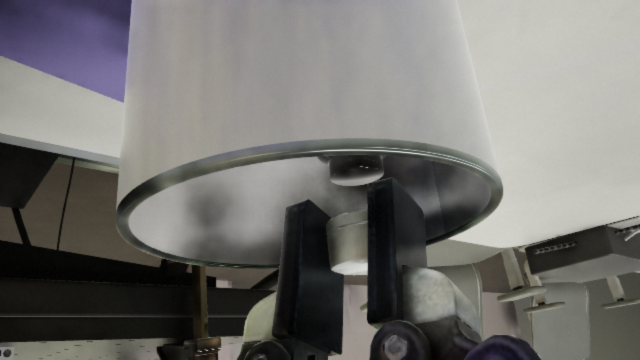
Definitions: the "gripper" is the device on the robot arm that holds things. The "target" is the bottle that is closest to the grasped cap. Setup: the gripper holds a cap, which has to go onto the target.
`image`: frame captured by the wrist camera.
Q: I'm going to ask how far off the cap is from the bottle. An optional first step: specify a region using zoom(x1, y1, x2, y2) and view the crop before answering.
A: zoom(270, 160, 430, 320)
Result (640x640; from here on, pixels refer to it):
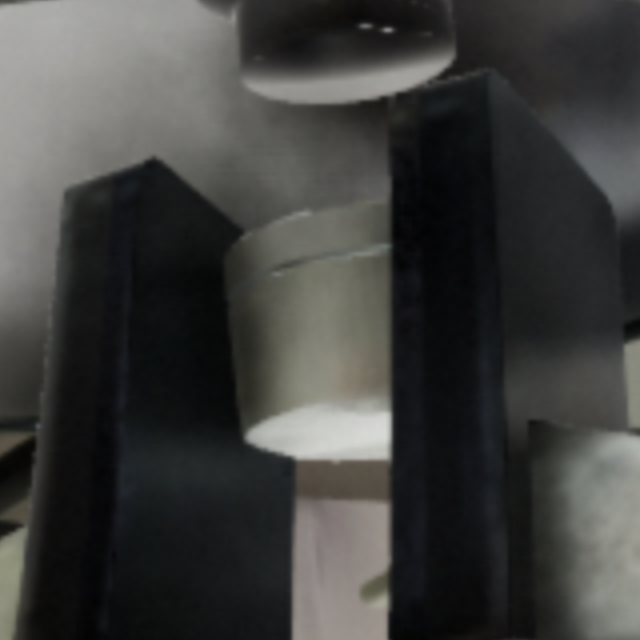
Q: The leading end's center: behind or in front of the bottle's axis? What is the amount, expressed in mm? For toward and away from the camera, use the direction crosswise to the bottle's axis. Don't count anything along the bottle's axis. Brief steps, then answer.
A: Leading end at [371, 245], bottle at [348, 63]
Gap along the axis ≈ 13.3 mm
Pushed straight on, it lands at [349, 76]
Its miss has a component of 13.1 px away from the viewer
Scale that way ≈ 4.97 px/mm
Offset = 13.1 / 4.97 = 2.6 mm
Answer: 2.6 mm behind
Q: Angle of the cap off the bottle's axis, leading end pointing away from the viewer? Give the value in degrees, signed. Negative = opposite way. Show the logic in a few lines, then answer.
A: If it were straight, the cap would be seen about 74° from end-on
It's seen about 73° from end-on
Its rear end leans 74 - 73 = 1° toward the viewer, so its leading end points away from the viewer
Answer: 1
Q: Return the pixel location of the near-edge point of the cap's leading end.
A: [365, 198]
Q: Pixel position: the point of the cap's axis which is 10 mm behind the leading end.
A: [387, 381]
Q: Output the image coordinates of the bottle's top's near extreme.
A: [342, 20]
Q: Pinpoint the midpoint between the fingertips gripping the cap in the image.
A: [336, 192]
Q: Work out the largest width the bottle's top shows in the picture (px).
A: 214
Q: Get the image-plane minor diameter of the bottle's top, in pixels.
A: 80
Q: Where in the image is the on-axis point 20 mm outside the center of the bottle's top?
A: [381, 327]
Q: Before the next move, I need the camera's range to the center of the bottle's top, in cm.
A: 14.1 cm
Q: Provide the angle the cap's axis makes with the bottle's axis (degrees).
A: 1
